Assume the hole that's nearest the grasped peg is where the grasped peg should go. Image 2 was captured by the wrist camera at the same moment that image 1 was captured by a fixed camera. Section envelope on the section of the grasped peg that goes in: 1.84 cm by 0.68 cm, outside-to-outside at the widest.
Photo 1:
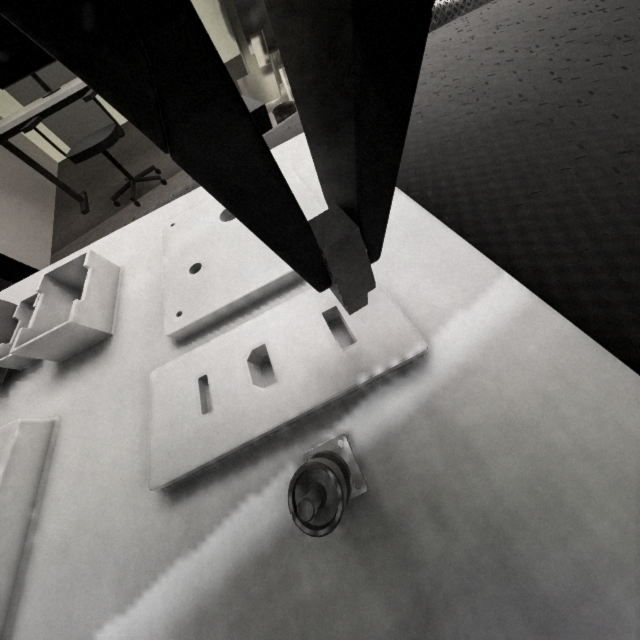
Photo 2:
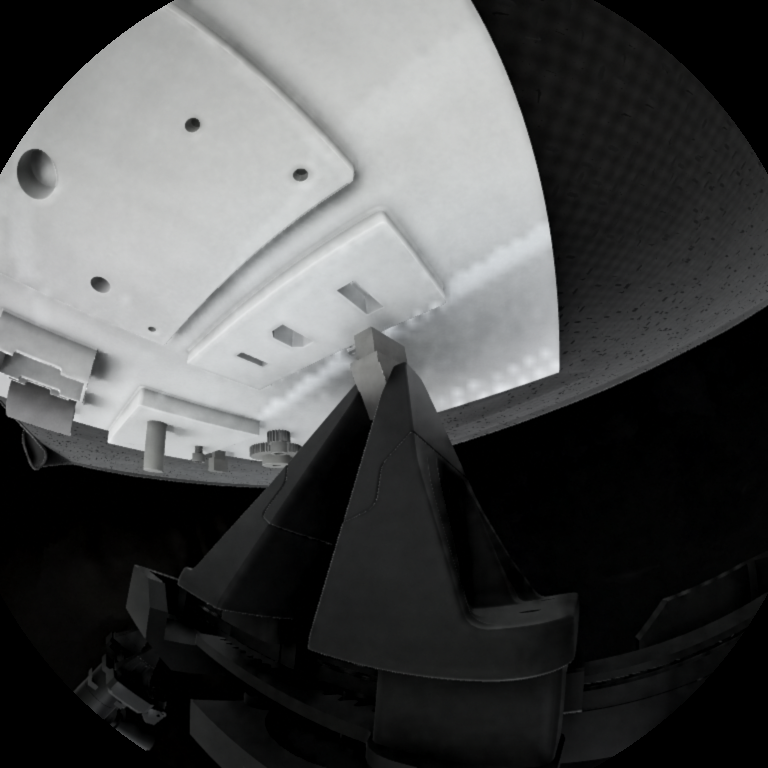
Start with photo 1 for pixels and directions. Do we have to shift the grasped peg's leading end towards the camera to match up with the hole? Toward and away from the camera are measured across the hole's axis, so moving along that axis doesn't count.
yes
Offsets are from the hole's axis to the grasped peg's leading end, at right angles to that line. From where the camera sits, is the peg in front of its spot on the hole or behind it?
behind
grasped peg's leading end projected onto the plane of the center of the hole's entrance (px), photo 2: (372, 291)
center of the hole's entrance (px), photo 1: (338, 326)
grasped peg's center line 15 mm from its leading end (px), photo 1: (336, 259)
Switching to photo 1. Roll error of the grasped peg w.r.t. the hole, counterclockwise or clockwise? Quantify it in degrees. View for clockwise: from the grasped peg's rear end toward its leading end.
5° counterclockwise
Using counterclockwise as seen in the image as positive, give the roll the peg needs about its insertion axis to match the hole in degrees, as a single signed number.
-5
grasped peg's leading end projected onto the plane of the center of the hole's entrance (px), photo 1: (349, 318)
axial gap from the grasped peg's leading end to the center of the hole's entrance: 22 mm
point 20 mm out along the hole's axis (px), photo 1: (329, 302)
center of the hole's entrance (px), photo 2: (361, 299)
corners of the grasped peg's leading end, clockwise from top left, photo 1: (321, 277), (337, 267), (368, 304), (349, 315)
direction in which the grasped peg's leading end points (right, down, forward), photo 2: [-0.14, -0.92, 0.38]
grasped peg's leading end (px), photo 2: (380, 341)
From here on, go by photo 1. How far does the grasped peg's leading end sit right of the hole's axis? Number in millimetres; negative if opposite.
5
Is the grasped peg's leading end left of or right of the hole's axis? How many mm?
5 mm right
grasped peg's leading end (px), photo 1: (343, 289)
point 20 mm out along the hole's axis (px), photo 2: (366, 344)
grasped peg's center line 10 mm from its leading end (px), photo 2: (384, 369)
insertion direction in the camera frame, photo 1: [0.23, 0.43, 0.88]
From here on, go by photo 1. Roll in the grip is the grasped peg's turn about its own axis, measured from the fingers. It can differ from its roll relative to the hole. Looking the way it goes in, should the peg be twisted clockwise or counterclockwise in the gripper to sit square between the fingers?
It should be twisted clockwise in the gripper.
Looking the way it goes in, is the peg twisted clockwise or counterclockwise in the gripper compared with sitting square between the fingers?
It's twisted counterclockwise in the gripper.
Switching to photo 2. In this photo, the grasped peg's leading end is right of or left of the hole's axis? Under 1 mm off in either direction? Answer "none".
right
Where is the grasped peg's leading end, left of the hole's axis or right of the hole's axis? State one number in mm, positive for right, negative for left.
5
